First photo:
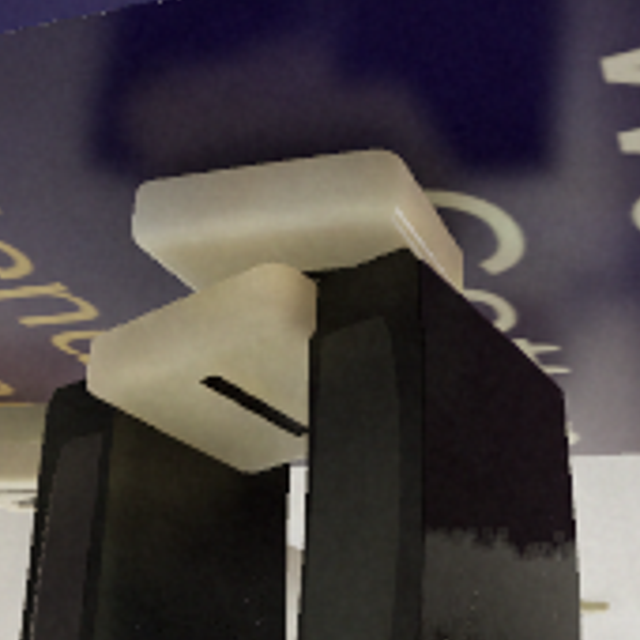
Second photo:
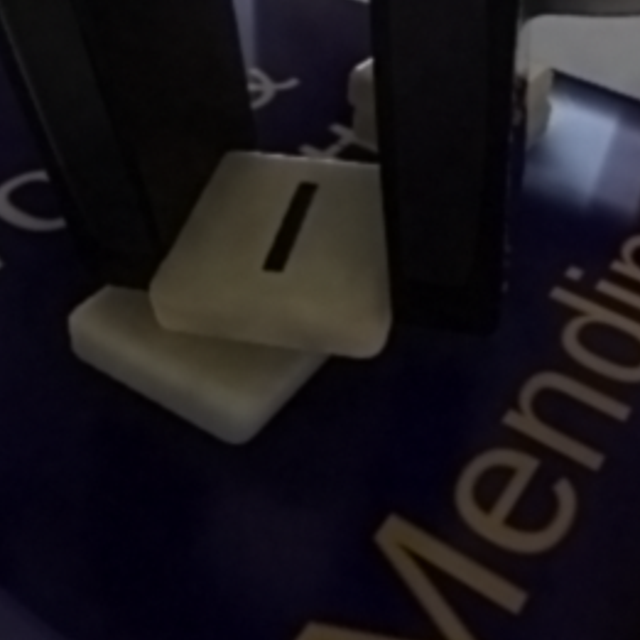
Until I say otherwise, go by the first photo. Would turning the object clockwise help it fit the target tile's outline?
Yes.
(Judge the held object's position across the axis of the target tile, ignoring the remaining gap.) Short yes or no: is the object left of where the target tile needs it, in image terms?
Yes
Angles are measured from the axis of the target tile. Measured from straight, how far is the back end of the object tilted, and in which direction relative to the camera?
10.8°, toward the camera
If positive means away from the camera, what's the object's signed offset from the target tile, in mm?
+6.0 mm
